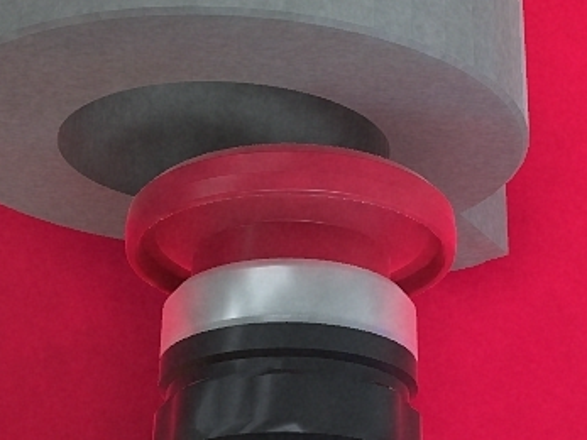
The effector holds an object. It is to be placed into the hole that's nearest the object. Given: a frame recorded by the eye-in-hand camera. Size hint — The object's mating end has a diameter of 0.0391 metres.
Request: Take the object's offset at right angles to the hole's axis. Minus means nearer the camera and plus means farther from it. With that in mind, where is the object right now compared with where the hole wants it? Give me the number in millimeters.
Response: -2.0 mm

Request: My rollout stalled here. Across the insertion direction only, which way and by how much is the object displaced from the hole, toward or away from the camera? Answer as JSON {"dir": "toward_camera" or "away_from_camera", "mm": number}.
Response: {"dir": "toward_camera", "mm": 2.0}

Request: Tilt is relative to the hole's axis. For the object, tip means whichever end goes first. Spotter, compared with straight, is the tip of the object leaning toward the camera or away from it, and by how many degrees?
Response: Away from the camera, 3°

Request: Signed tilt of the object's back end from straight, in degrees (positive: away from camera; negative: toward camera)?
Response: -3°

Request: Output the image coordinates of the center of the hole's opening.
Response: x=224, y=151

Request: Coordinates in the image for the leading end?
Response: x=291, y=197

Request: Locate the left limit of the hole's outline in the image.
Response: x=57, y=145

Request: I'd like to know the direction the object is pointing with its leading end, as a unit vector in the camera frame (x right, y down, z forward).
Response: [0.00, -0.84, 0.55]

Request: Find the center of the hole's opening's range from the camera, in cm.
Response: 19.6 cm

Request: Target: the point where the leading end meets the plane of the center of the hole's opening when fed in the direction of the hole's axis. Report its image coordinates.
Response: x=293, y=147
